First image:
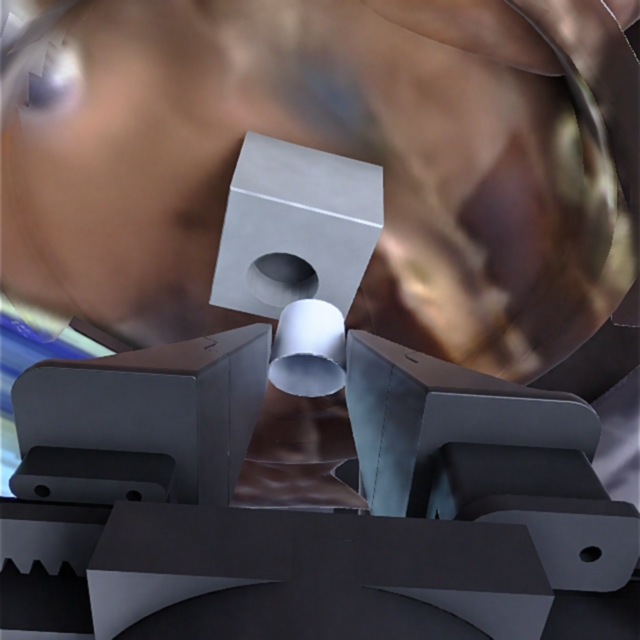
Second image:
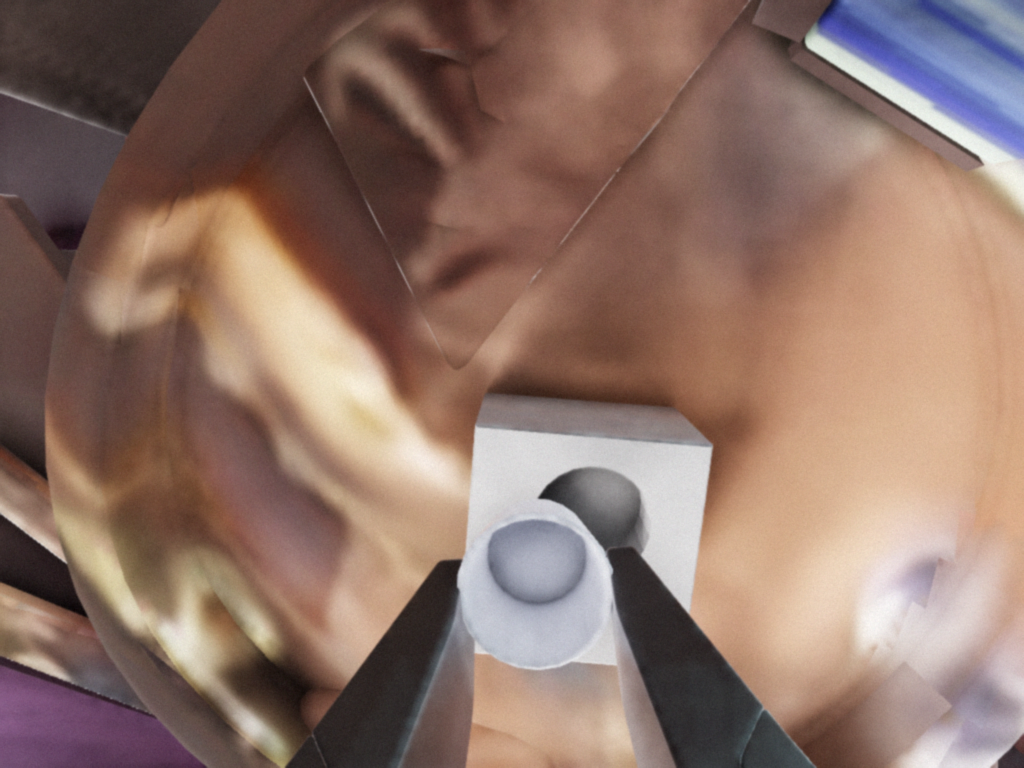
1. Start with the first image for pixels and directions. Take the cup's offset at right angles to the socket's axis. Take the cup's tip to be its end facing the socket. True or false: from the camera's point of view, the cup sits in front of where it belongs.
False
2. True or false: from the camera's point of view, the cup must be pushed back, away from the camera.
False
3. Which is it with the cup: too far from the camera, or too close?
Too far from the camera, 0.7 mm.
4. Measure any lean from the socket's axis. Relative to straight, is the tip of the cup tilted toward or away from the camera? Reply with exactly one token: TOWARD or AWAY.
TOWARD
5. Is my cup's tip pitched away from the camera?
No.
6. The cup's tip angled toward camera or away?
toward
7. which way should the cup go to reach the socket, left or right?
left
